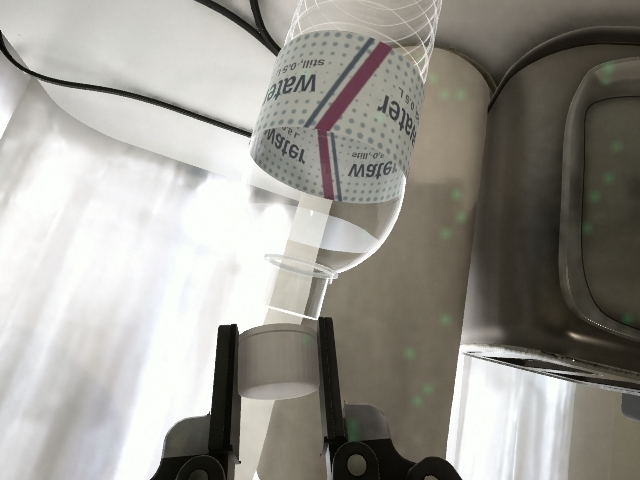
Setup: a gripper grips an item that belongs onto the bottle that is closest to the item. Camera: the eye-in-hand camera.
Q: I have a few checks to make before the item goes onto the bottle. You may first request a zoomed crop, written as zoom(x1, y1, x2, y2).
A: zoom(230, 280, 390, 440)
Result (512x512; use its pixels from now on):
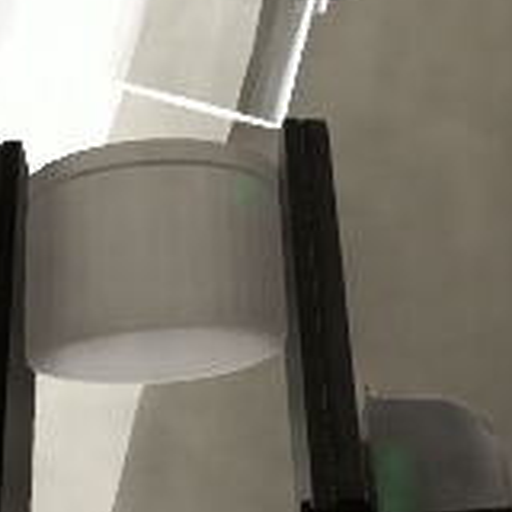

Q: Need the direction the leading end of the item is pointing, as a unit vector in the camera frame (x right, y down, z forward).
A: [-0.09, -0.84, 0.54]

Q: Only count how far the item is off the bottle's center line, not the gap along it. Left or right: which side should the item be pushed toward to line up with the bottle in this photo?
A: right

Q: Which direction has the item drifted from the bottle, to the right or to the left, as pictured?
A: It has drifted to the left.

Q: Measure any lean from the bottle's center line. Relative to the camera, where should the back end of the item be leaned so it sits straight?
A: Away from the camera

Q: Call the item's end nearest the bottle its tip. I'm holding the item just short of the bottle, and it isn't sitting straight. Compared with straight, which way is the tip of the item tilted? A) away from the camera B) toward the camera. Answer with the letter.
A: A

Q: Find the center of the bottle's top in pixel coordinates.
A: (185, 103)

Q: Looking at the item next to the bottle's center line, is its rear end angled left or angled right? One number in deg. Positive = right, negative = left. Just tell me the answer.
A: +17

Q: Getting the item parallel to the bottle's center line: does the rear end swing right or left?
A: left

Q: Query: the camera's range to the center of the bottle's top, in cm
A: 14.5 cm

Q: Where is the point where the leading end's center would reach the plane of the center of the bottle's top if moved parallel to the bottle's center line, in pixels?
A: (175, 100)

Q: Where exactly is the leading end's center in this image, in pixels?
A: (152, 185)

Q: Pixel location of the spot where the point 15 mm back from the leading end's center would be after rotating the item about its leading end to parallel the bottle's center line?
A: (114, 325)

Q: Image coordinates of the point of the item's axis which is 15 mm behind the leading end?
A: (156, 326)

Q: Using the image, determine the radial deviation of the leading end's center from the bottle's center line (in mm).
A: 3.0 mm
